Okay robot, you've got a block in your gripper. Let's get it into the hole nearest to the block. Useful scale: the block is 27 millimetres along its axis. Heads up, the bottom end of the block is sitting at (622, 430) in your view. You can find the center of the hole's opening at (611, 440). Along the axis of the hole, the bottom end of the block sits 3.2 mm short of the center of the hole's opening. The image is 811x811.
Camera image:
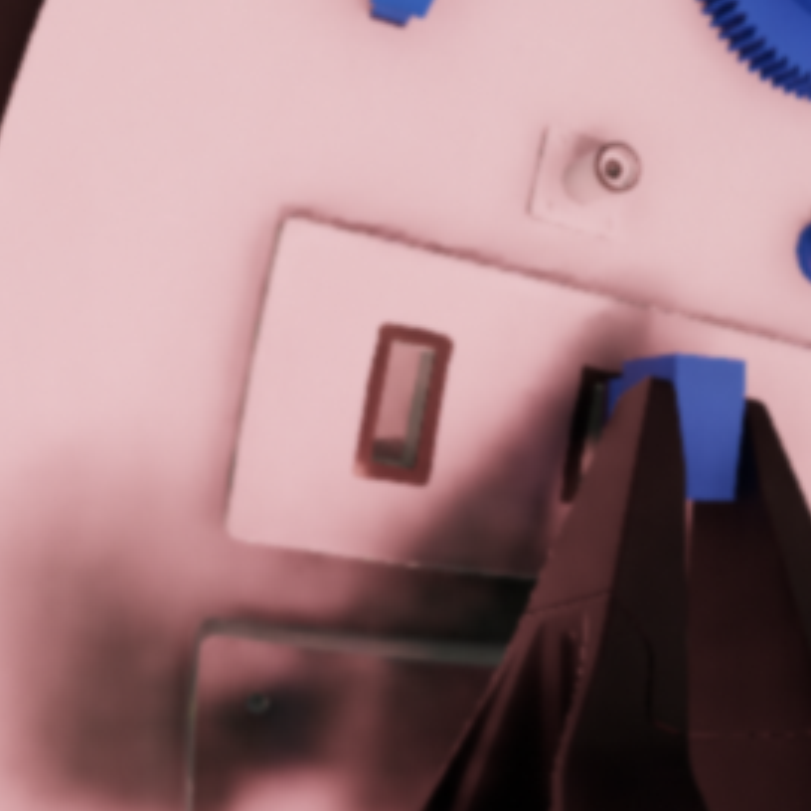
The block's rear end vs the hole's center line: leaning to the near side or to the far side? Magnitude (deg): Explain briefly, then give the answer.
Leading end at (622, 430)
20 mm back along its center line: (684, 428)
If it were straight, that would be at (681, 440)
The difference has a component of 1.6 px to the far side
At about 5.74 px/mm, that's 1.6 / 5.74 = 0.3 mm
Its rear end leans asin(0.3 / 20) = 1° that way, so its leading end points to the near side
So: Far side, 1°
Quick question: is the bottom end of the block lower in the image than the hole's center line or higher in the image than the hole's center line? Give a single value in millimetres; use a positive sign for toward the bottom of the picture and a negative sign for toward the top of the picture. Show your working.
Leading end at (622, 430), hole at (611, 440)
Gap along the axis ≈ 3.2 mm
Pushed straight in, it lands at (614, 429)
Its miss has a component of 11.7 px toward the top of the picture
Scale that way ≈ 5.78 px/mm
Offset = 11.7 / 5.78 = 2.0 mm
So: -2.0
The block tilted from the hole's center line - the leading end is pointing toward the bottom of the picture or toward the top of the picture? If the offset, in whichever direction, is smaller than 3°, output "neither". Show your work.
Leading end at (622, 430)
20 mm back along its center line: (684, 428)
If it were straight, that would be at (681, 440)
The difference has a component of 11.8 px toward the top of the picture
At about 6.63 px/mm, that's 11.8 / 6.63 = 1.8 mm
Its rear end leans asin(1.8 / 20) = 5° that way, so its leading end points toward the bottom of the picture
So: Down
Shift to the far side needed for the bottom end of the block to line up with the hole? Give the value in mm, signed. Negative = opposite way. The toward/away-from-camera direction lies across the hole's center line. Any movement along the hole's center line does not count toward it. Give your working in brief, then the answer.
Leading end at (622, 430), hole at (611, 440)
Gap along the axis ≈ 3.2 mm
Pushed straight in, it lands at (614, 429)
Its miss has a component of 0.4 px to the far side
Scale that way ≈ 5.2 px/mm
Offset = 0.4 / 5.2 = 0.1 mm
So: -0.1
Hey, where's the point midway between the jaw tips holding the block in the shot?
(680, 395)
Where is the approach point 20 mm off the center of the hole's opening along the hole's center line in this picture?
(668, 451)
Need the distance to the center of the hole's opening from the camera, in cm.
15.7 cm
